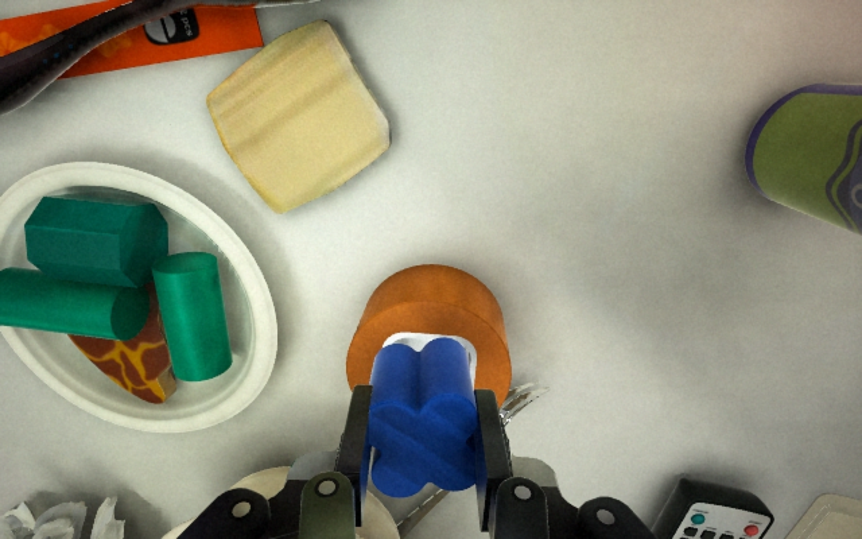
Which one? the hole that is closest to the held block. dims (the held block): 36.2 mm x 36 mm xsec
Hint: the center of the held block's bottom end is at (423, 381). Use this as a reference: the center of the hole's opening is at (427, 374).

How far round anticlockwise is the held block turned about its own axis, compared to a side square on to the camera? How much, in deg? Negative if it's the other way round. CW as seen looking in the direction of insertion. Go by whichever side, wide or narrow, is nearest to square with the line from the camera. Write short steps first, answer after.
Across its leading end, its midline runs from (378, 387) to (469, 375)
Square to the camera, that would run from (377, 381) to (470, 381)
So it's rolled about 9° anticlockwise
Answer: +9
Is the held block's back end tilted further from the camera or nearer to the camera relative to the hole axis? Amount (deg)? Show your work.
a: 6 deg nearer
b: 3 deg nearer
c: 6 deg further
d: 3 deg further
Leading end at (423, 381)
30 mm back along its center line: (423, 430)
If it were straight, that would be at (416, 436)
The difference has a component of 6.9 px nearer to the camera
At about 2.39 px/mm, that's 6.9 / 2.39 = 2.9 mm
Its back end leans asin(2.9 / 30) = 6° that way, so its leading end points further from the camera
Answer: a
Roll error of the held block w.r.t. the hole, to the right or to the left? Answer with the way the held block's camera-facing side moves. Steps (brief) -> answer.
Across its leading end, its midline runs from (378, 387) to (469, 375)
Matched to the hole, that would run from (377, 379) to (469, 383)
So it's rolled about 11° to the left
Answer: left
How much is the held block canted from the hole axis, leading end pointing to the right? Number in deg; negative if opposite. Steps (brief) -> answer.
Leading end at (423, 381)
30 mm back along its center line: (423, 430)
If it were straight, that would be at (416, 436)
The difference has a component of 5.5 px to the right
At about 3.05 px/mm, that's 5.5 / 3.05 = 1.8 mm
Its back end leans asin(1.8 / 30) = 3° that way, so its leading end points to the left
Answer: -3
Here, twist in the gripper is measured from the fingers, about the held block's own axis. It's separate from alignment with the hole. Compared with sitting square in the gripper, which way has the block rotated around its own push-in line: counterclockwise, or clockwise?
It has rotated counterclockwise, by 11 degrees.
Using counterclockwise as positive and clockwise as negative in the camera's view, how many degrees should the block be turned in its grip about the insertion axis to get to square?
-11°
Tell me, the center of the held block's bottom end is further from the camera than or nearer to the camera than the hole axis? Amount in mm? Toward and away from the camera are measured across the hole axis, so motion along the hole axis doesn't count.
16.1 mm nearer
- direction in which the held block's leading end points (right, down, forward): [-0.01, -0.30, 0.95]
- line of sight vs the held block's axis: 31 deg
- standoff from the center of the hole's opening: 27.3 mm
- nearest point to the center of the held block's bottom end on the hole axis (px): (423, 415)
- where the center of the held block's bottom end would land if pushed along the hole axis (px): (428, 344)
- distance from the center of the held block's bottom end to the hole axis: 16.2 mm
